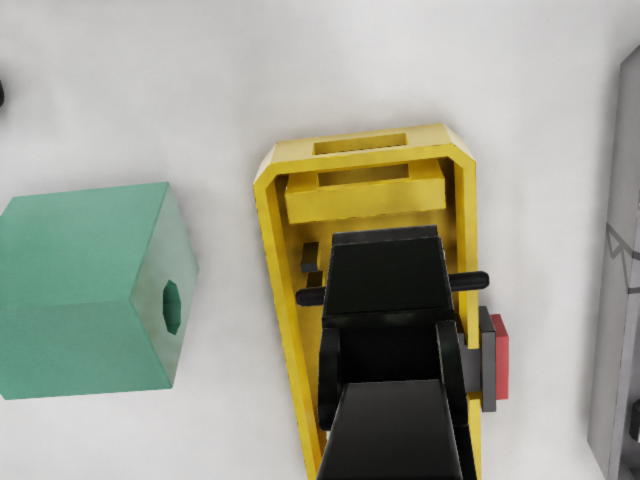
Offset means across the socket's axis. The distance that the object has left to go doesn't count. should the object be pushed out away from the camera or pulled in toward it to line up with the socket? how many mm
pushed out away from the camera, 2.4 mm
